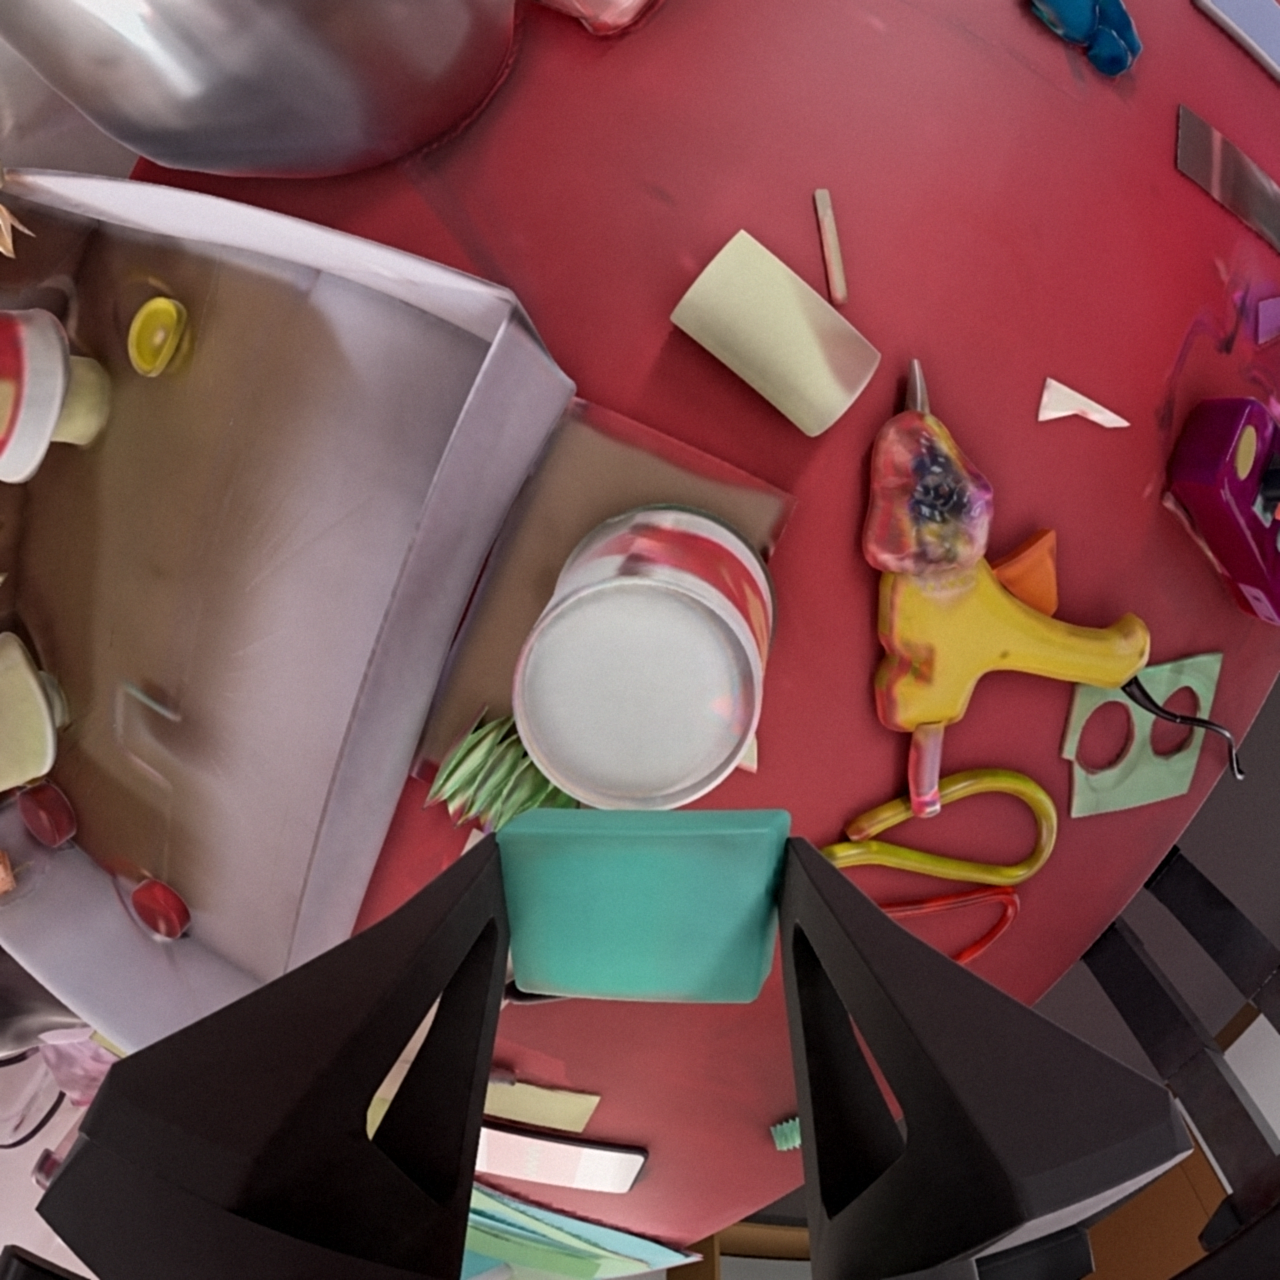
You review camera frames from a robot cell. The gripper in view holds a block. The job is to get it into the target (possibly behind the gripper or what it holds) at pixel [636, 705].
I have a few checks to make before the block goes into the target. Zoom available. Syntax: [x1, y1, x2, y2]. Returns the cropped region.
[300, 460, 870, 1030]
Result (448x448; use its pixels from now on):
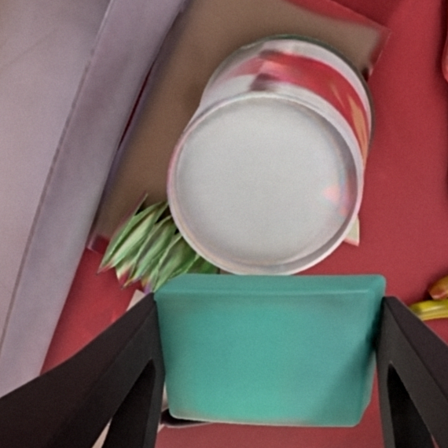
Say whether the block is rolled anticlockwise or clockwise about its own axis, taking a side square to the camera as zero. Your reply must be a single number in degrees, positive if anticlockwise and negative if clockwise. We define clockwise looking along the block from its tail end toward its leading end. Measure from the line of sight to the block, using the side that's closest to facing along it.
1
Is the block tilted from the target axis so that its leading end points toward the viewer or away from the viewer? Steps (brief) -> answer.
Leading end at [279, 347]
10 mm back along its center line: [278, 375]
If it were straight, that would be at [278, 376]
The difference has a component of 1.0 px toward the viewer
At about 3.23 px/mm, that's 1.0 / 3.23 = 0.3 mm
Its tail end leans asin(0.3 / 10) = 2° that way, so its leading end points away from the viewer
Answer: Away
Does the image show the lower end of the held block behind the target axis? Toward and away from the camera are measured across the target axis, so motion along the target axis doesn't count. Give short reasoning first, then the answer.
Leading end at [279, 347], target at [264, 192]
Gap along the axis ≈ 31.0 mm
Pushed straight in, it lands at [280, 277]
Its miss has a component of 84.1 px away from the viewer
Scale that way ≈ 3.2 px/mm
Offset = 84.1 / 3.2 = 26.3 mm
Answer: Yes
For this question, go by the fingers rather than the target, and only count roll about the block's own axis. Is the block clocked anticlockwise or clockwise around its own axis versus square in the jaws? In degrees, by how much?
Anticlockwise, 1°
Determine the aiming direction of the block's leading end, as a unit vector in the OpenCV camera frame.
[0.03, -0.25, 0.97]
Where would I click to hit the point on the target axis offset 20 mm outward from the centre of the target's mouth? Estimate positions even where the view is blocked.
[260, 226]
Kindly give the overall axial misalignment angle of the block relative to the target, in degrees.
2°
